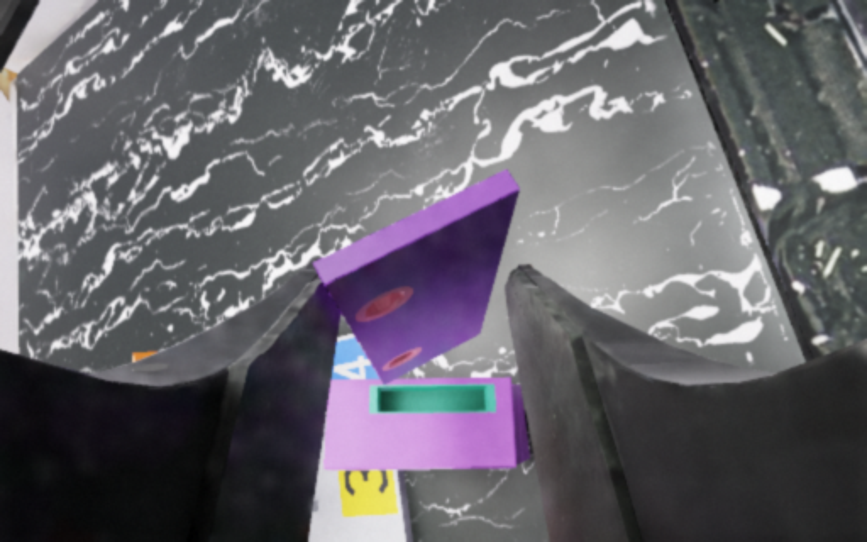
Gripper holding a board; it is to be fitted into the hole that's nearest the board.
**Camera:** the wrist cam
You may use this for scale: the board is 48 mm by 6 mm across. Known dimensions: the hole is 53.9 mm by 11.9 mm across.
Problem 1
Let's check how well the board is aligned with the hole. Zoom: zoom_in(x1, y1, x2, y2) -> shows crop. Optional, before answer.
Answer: zoom_in(290, 150, 560, 420)
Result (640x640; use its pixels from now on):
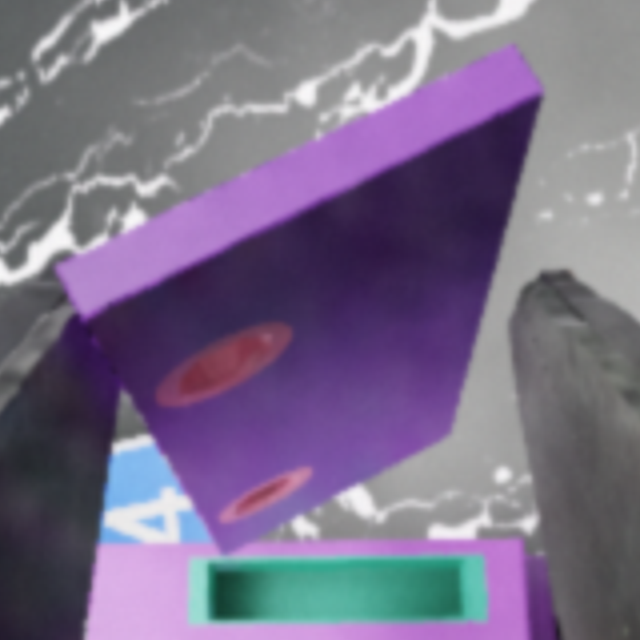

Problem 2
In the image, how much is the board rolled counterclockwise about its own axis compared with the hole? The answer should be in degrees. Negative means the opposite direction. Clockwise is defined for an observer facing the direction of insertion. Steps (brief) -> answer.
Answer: Across its leading end, its midline runs from (215, 543) to (443, 421)
Matched to the hole, that would run from (202, 483) to (460, 479)
So it's rolled about 28° counterclockwise
=> 28

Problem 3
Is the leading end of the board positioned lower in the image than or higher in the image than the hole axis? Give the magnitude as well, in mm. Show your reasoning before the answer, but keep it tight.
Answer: Leading end at (331, 481), hole at (337, 589)
Gap along the axis ≈ 35.0 mm
Pushed straight in, it lands at (333, 516)
Its miss has a component of 72.6 px up in the image
Scale that way ≈ 4.84 px/mm
Offset = 72.6 / 4.84 = 15.0 mm
=> higher, 15.0 mm

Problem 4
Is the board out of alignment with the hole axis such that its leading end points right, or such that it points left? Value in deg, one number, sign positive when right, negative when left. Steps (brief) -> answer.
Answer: Leading end at (331, 481)
50 mm back along its center line: (325, 409)
If it were straight, that would be at (326, 410)
The difference has a component of 1.0 px left
At about 6.67 px/mm, that's 1.0 / 6.67 = 0.1 mm
Its back end leans asin(0.1 / 50) = 0° that way
=> 0
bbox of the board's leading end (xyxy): [208, 408, 451, 557]
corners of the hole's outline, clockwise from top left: (208, 561), (466, 558), (468, 617), (206, 620)
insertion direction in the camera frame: [0.01, 0.35, 0.94]
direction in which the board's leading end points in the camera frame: [0.01, 0.36, 0.93]
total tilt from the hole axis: 0 deg
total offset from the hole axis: 15.0 mm
